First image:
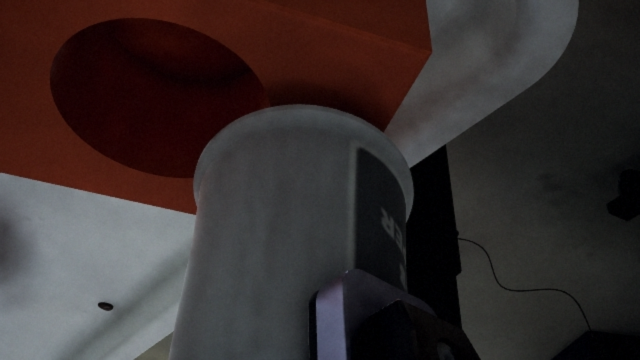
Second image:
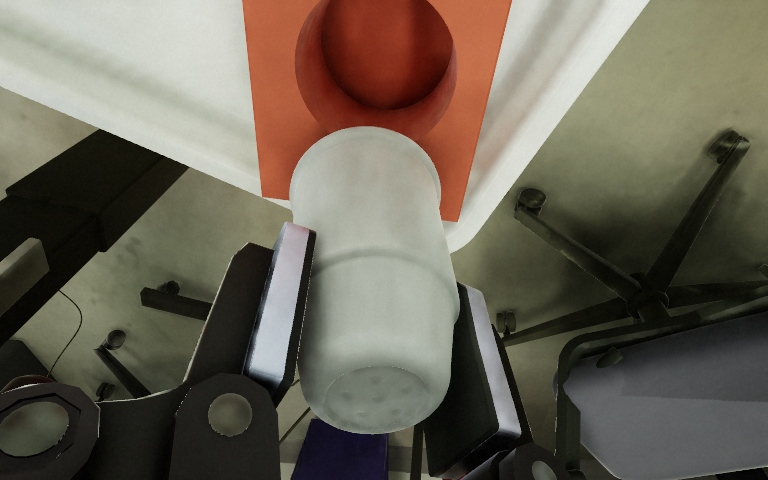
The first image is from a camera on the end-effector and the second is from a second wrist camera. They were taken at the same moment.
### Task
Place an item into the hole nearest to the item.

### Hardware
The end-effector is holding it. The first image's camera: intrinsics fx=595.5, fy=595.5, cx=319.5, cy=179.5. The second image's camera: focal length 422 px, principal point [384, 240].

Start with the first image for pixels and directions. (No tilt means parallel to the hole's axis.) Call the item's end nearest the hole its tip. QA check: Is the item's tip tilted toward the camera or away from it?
The tip is tilted 9° away from the camera.
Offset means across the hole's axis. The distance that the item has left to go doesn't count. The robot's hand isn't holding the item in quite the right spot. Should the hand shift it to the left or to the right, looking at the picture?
It should shift it to the left.
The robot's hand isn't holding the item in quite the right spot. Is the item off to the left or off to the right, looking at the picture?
It's off to the right.
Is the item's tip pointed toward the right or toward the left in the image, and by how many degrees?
Toward the right, 2°
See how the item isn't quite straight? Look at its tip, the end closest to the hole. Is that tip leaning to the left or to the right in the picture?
Right
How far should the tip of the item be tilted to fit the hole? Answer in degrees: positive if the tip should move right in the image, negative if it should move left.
-2°
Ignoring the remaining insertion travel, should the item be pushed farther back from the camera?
No.
